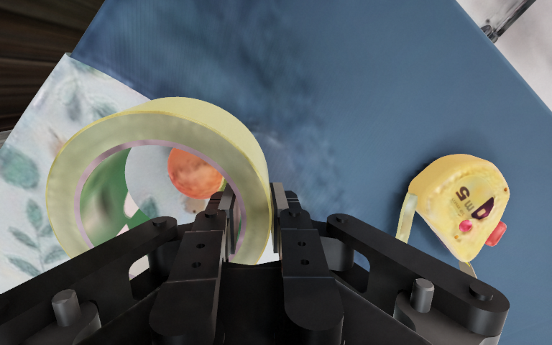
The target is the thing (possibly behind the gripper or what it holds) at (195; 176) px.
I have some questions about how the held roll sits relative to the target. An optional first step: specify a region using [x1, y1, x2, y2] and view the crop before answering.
[60, 50, 330, 320]
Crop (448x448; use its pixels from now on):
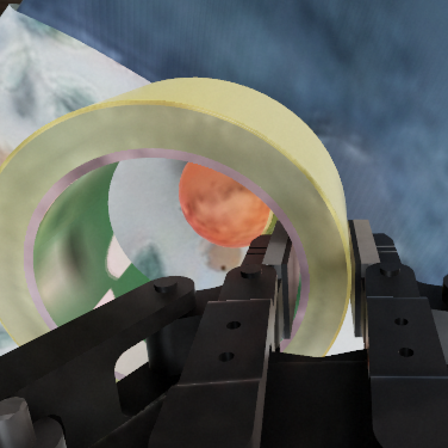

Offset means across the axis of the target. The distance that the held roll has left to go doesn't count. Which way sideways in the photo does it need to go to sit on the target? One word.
right

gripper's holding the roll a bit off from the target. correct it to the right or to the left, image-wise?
to the right

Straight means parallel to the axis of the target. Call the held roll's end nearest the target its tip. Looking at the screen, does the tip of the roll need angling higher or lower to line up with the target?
Lower

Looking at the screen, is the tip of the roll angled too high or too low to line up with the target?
Too high

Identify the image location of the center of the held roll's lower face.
[210, 217]

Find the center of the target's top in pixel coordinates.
[225, 209]

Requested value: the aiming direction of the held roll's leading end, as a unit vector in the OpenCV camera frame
[-0.06, -0.37, 0.93]

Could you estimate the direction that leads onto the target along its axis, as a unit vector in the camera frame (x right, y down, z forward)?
[-0.06, -0.30, 0.95]

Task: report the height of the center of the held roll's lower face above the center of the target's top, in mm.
9.5 mm

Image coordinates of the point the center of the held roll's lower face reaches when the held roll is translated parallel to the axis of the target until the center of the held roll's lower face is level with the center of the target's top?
[215, 209]

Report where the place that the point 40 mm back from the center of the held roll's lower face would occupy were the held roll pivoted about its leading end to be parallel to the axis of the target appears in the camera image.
[177, 261]

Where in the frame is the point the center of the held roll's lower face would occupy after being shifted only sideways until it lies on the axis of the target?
[219, 217]
